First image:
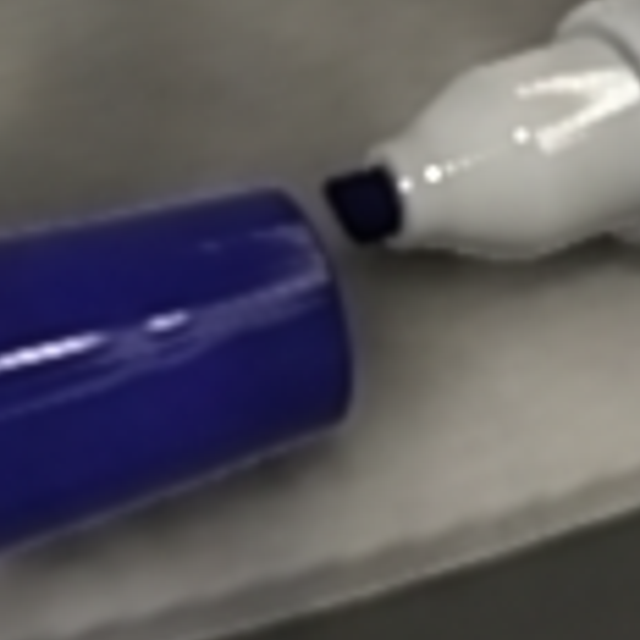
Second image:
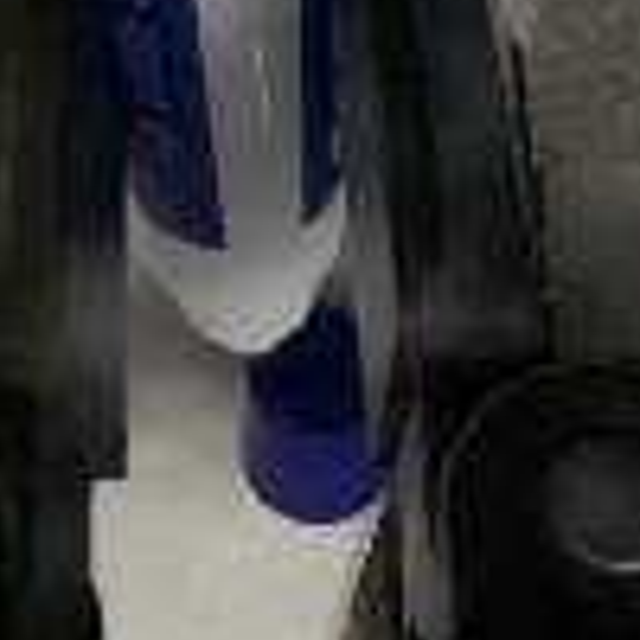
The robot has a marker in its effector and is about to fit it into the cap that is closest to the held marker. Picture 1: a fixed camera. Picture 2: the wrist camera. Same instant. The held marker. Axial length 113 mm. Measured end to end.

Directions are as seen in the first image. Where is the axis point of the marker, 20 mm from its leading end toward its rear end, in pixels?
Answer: (589, 128)

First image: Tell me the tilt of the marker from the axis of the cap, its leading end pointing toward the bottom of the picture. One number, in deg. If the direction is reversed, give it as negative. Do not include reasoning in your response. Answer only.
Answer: 1

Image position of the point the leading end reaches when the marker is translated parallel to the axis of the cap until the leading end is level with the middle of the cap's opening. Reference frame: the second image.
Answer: (256, 372)

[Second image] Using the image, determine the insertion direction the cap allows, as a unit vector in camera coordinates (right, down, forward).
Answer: [0.05, 0.55, 0.83]

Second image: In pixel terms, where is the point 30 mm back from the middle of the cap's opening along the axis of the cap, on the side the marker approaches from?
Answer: (324, 211)

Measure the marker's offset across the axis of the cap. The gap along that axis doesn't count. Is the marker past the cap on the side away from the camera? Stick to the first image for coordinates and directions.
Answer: Yes

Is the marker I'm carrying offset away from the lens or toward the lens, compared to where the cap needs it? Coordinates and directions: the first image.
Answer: It's offset away from the lens.

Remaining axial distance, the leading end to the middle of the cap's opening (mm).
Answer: 4.6 mm

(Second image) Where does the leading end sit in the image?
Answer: (255, 353)

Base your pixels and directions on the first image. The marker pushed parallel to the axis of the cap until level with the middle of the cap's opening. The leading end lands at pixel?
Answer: (257, 230)

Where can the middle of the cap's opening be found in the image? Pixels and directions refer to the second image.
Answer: (319, 367)

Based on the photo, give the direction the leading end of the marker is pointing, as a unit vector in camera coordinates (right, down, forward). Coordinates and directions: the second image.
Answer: [0.06, 0.54, 0.84]

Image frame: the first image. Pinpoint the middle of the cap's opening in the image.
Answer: (299, 306)

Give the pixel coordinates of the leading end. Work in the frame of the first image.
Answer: (324, 211)
